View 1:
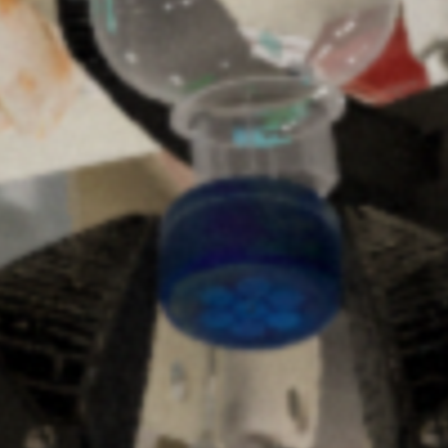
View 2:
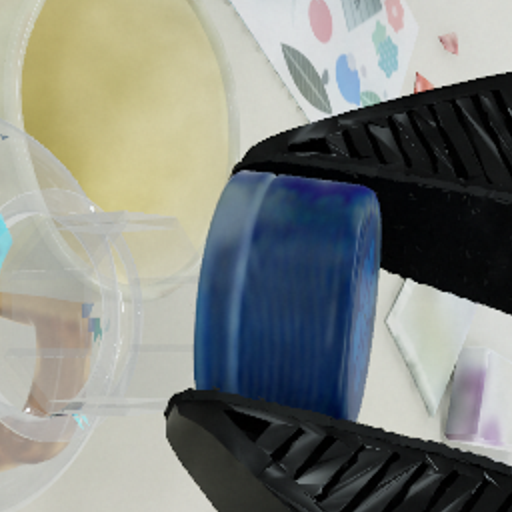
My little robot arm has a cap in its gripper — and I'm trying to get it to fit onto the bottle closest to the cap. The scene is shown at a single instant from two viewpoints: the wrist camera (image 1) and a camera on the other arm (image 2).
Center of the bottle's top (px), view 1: (267, 191)
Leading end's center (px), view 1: (250, 230)
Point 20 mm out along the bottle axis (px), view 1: (280, 299)
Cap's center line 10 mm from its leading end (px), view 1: (250, 276)
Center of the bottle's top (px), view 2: (152, 313)
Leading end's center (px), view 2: (228, 300)
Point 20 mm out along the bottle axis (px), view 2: (294, 309)
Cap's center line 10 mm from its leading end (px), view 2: (310, 309)
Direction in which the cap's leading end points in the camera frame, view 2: [-0.98, -0.11, 0.18]
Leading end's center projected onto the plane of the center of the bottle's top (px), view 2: (177, 301)
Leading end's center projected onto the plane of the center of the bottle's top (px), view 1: (245, 187)
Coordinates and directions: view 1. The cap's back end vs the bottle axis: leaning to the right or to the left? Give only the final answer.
Left
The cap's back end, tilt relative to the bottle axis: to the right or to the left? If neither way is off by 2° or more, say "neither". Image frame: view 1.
Left
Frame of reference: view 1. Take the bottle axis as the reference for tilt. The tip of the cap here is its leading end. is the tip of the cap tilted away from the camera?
yes
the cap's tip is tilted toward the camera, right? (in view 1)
no
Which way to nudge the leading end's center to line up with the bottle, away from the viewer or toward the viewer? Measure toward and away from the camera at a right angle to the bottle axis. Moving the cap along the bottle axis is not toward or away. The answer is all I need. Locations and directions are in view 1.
Away
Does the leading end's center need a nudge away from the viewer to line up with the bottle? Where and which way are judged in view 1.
Yes
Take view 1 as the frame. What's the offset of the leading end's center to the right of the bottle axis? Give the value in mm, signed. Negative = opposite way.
-4
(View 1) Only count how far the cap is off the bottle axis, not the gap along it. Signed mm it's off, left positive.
4 mm
